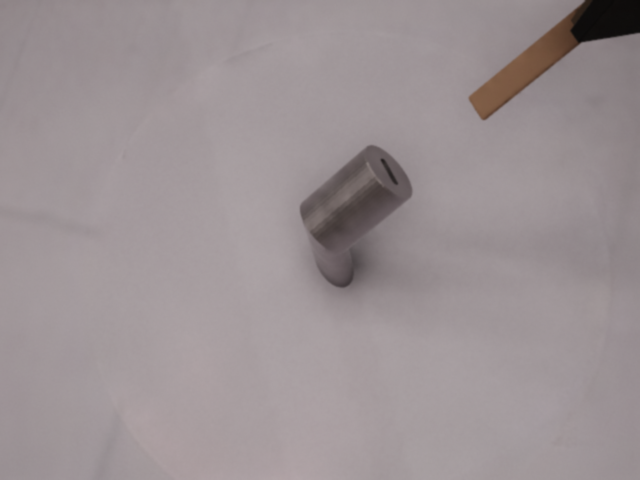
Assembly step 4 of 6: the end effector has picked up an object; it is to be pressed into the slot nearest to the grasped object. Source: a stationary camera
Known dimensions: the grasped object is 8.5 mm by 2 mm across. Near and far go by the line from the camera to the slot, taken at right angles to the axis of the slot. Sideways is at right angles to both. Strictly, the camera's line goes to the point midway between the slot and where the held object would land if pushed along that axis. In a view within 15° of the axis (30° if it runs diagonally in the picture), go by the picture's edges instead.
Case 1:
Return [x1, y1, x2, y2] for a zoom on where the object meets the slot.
[300, 0, 580, 280]
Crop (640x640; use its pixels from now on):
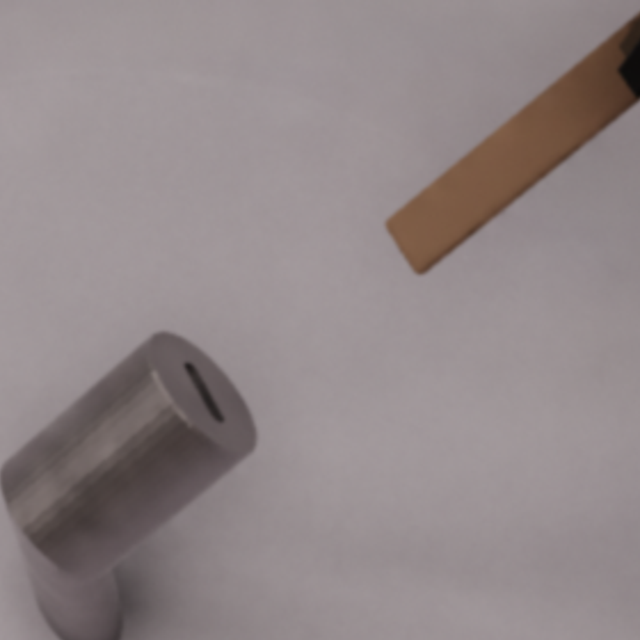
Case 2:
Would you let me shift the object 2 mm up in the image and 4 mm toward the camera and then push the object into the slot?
No. Tilt the object's back end 2.8 deg toward the camera, pivoting on its leading end. Roll it 2.1 deg clockwise, as seen from its back end. Then make that move, and slide it straight in.
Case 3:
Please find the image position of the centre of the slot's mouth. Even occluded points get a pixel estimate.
(203, 392)
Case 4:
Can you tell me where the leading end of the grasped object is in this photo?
(400, 250)
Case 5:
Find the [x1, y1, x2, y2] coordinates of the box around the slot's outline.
[184, 362, 223, 421]
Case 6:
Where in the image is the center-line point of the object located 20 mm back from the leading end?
(529, 145)
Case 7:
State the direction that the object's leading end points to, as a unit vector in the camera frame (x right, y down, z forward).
[-0.71, 0.58, 0.40]
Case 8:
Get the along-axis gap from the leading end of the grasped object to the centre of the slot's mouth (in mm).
30 mm
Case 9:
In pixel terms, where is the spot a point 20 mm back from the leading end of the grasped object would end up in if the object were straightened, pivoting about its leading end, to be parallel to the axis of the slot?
(526, 145)
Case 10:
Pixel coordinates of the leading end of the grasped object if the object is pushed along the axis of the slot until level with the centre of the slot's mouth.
(225, 397)
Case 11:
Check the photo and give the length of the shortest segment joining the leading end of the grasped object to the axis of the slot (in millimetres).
5 mm
